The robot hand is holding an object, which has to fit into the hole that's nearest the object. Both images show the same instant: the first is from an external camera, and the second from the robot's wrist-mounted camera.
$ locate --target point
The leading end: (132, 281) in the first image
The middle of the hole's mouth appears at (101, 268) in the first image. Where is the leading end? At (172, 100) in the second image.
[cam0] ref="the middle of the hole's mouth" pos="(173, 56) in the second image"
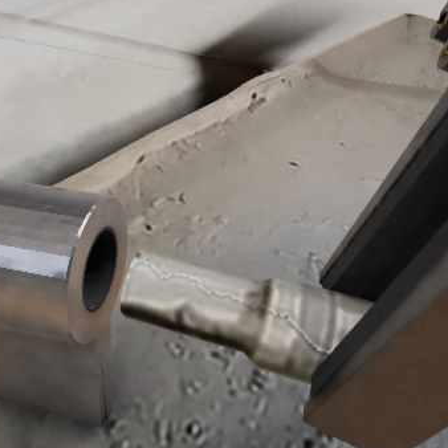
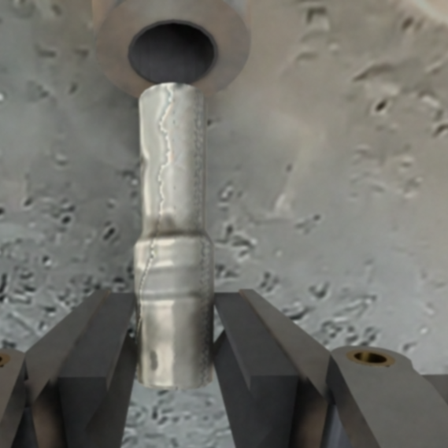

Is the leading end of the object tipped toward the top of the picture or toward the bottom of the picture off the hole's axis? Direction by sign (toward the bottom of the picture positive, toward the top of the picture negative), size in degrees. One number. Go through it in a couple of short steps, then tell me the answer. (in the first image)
Leading end at (132, 281)
50 mm back along its center line: (323, 336)
If it were straight, that would be at (327, 317)
The difference has a component of 19.9 px toward the bottom of the picture
At about 4.25 px/mm, that's 19.9 / 4.25 = 4.7 mm
Its back end leans asin(4.7 / 50) = 5° that way, so its leading end points toward the top of the picture
=> -5
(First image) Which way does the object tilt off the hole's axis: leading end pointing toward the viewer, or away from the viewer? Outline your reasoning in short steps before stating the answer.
If it were straight, the object would be seen about 73° from end-on
It's seen about 77° from end-on
Its back end leans 77 - 73 = 4° away from the viewer, so its leading end points toward the viewer
=> toward
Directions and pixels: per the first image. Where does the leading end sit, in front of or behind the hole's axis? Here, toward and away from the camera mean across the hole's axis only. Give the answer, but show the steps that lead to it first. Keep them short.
The first image: leading end at (132, 281), hole at (101, 268)
The second image: leading end at (172, 100), hole at (173, 56)
Let g be the gap along the axis, d the offset away from the first image's camera, and s the offset downward in the first image
s ≈ 1.8 mm
In the first image it looks 8.7 mm out along the axis: 0.93 g + 0.36 d = 8.7
In the second image it looks -0.3 mm across the axis (right is positive): 0.67 d - 0.75 s = -0.3
Solving: g = 8.7 mm, d = 1.6 mm
=> behind
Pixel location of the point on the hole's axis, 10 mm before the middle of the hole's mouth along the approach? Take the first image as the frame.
(136, 275)
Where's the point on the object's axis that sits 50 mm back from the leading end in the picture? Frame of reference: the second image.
(175, 298)
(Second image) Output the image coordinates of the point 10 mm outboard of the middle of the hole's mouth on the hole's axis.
(174, 99)
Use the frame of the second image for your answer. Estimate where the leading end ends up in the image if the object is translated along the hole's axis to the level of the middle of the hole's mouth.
(172, 63)
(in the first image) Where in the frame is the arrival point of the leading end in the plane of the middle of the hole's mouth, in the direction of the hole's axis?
(101, 275)
